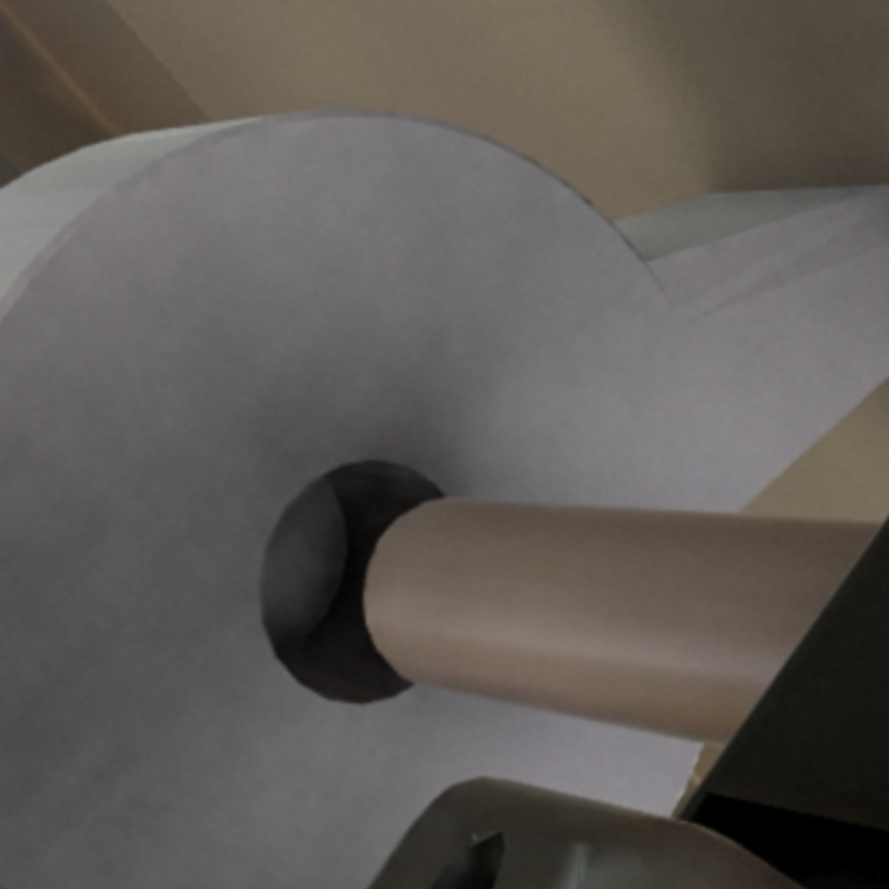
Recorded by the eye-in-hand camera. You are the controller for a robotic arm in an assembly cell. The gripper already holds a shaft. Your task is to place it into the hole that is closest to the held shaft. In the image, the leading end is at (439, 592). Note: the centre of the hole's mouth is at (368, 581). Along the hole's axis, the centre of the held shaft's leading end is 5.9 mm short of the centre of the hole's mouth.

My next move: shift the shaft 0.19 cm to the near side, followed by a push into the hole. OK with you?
Not yet. Tilt the shaft's rear end 3 degrees toward the bottom of the picture, pivoting on its leading end. Then make that move, and push it straight in.

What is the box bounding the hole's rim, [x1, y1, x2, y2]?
[259, 460, 471, 703]

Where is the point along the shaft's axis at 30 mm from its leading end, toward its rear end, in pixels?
(733, 629)

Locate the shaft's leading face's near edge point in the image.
(359, 572)

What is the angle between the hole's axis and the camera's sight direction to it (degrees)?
30 degrees

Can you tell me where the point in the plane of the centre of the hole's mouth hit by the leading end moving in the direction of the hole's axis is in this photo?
(394, 581)

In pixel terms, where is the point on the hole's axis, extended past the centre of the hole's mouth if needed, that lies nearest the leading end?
(413, 592)
